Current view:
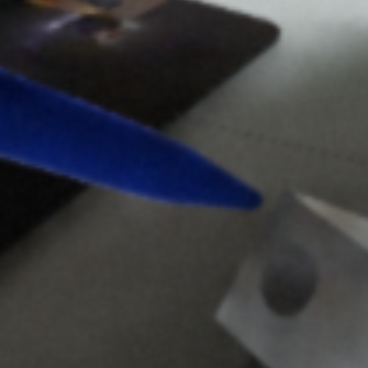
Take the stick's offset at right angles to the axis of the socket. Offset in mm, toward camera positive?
-2.5 mm

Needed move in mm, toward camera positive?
2.5 mm

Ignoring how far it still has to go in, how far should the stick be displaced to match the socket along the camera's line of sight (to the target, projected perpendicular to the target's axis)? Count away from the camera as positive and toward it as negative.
-2.5 mm

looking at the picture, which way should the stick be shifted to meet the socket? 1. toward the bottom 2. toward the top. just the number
1

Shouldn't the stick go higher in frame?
No
